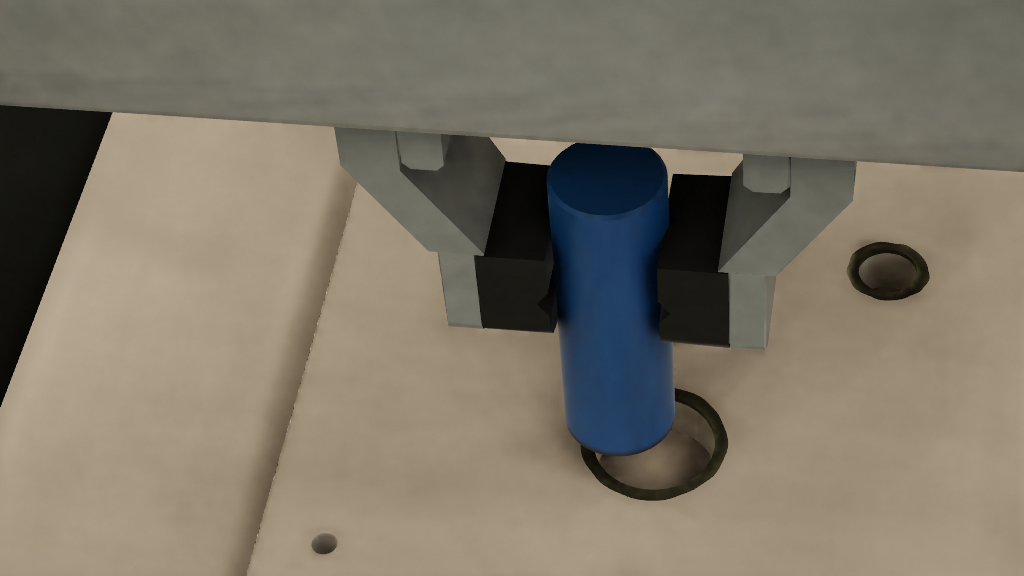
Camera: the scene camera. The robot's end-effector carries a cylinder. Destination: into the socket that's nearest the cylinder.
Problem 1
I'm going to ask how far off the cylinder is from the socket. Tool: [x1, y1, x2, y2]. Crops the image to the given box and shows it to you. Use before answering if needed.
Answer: [430, 136, 870, 576]
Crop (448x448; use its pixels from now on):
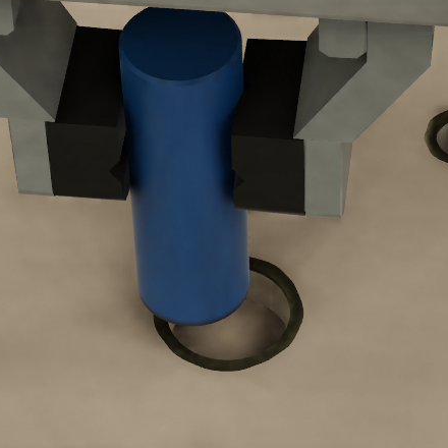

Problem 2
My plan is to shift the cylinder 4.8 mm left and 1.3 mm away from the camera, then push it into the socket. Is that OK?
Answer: No. That move goes the wrong way. Move the cylinder 4.8 mm right and 1.3 mm away from the camera. Then guide it straight in.

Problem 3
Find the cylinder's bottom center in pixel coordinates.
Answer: (193, 285)

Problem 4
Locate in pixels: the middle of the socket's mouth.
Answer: (228, 311)

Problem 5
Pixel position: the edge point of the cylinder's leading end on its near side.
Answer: (195, 328)

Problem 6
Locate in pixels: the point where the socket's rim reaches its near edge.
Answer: (231, 360)

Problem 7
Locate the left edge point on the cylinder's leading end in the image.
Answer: (137, 287)

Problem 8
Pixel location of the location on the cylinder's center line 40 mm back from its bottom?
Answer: (183, 88)

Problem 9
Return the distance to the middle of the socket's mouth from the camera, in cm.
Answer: 38.8 cm

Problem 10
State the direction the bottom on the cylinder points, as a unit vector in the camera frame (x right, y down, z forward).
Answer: [0.06, 0.68, 0.73]

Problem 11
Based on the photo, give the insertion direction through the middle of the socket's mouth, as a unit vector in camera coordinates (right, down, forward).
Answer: [0.07, 0.68, 0.73]

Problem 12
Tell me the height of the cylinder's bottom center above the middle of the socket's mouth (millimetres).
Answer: 7.9 mm

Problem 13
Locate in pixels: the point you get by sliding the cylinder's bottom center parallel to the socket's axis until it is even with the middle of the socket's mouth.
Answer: (195, 319)
